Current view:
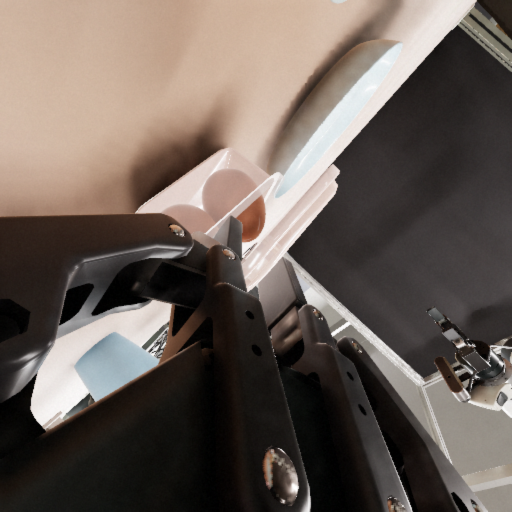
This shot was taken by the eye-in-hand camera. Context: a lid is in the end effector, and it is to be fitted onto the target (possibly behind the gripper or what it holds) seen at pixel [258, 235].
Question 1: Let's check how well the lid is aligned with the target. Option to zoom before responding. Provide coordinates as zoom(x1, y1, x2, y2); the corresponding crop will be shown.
zoom(150, 130, 380, 360)
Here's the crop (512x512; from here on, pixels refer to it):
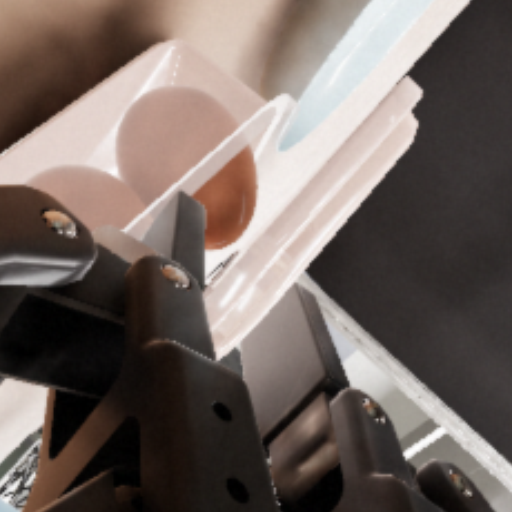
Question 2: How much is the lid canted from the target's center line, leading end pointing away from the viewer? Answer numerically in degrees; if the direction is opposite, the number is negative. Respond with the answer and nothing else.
0
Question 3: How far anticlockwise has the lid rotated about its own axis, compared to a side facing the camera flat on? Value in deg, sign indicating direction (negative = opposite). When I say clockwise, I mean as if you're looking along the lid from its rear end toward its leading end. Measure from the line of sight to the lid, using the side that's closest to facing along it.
-31
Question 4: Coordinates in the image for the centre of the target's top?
(240, 234)
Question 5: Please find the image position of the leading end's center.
(255, 249)
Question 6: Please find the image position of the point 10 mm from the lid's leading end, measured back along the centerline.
(280, 271)
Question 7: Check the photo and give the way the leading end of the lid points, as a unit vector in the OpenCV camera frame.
[-0.74, -0.67, 0.03]
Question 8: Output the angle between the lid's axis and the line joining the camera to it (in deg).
88 deg
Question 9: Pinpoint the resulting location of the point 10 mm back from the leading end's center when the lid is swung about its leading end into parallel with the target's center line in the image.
(280, 272)
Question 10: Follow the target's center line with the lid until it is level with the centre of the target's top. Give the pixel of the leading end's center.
(239, 234)
